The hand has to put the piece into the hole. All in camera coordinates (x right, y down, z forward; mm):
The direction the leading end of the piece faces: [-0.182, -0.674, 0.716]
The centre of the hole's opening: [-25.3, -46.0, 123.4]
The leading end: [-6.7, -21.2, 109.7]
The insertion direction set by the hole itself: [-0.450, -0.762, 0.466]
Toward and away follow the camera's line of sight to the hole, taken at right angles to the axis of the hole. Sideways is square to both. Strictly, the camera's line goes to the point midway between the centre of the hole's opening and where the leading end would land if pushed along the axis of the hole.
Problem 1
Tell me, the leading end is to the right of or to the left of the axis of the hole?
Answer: right
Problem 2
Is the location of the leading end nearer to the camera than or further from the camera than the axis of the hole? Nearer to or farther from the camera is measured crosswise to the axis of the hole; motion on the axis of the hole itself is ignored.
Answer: further
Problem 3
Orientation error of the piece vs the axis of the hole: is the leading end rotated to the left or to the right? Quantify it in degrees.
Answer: right, 10 degrees
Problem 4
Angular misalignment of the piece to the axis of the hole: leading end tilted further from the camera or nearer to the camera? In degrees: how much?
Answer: further, 19 degrees
